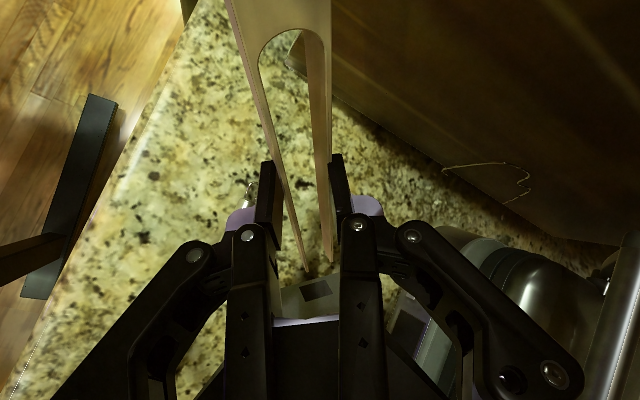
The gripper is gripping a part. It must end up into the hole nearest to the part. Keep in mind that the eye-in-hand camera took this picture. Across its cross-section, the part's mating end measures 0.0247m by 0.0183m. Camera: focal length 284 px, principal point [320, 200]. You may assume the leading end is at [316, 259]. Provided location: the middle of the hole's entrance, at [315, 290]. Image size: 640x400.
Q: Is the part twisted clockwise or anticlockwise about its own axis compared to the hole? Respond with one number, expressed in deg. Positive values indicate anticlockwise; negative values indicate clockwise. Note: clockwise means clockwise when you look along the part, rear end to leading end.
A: 1
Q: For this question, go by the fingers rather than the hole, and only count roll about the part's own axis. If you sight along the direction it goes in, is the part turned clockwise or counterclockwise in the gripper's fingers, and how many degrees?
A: Counterclockwise, 18 degrees
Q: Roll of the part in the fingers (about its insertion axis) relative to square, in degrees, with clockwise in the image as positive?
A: -18°
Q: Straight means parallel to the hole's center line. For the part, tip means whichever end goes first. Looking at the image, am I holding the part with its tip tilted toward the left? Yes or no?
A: No
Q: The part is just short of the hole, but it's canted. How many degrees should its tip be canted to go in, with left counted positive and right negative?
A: +2°
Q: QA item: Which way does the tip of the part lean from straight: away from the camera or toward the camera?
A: The tip leans 33° away from the camera.
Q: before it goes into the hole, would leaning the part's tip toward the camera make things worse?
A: no
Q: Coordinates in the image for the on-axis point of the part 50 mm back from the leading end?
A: [312, 235]
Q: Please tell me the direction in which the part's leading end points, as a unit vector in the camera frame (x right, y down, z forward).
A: [0.04, 0.52, 0.85]
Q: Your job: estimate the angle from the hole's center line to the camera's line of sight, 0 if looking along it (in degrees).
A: 47°
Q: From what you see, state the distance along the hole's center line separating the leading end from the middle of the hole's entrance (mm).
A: 35.6 mm
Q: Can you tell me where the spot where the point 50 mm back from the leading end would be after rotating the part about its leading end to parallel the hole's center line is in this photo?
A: [314, 208]
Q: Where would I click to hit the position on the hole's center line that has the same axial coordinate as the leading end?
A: [314, 259]
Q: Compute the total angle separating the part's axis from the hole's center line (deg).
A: 33°
